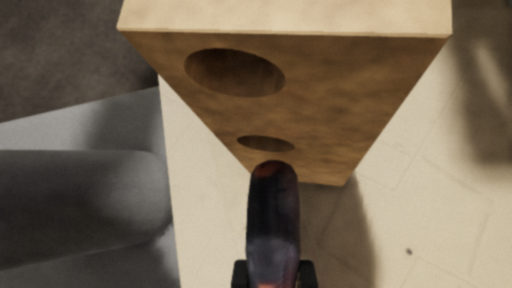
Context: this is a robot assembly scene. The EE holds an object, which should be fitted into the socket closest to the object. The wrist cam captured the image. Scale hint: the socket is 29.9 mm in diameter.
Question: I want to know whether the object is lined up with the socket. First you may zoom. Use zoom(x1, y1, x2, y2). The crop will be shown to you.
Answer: zoom(150, 78, 360, 288)
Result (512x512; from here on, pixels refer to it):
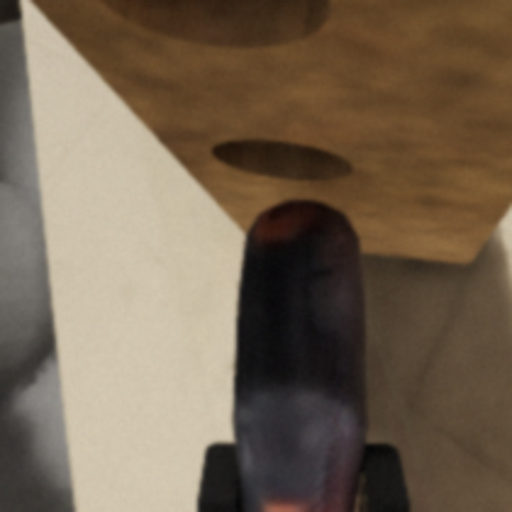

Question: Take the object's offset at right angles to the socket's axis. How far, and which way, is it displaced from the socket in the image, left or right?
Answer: 5 mm right

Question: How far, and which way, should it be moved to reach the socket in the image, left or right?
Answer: 5 mm left

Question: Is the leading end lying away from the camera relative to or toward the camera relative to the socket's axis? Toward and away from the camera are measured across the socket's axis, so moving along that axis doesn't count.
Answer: Away

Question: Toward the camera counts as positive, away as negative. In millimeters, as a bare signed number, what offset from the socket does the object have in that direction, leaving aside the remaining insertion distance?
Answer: -14

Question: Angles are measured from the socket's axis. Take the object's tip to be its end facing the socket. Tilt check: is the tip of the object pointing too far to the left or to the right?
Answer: left

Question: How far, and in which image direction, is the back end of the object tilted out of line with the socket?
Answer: 7° to the right

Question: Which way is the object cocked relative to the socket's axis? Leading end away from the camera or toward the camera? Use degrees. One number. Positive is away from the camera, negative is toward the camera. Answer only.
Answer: 0
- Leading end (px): (301, 202)
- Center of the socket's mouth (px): (282, 161)
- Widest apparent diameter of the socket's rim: 143 px
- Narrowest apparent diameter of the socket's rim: 37 px
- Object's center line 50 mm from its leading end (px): (303, 437)
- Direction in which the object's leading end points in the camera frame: [0.01, -0.97, 0.26]
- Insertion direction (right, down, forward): [0.13, -0.96, 0.26]
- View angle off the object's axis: 78°
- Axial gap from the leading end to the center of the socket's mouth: 5 mm
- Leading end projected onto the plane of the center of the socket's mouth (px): (304, 180)
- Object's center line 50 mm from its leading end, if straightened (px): (273, 435)
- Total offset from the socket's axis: 14 mm
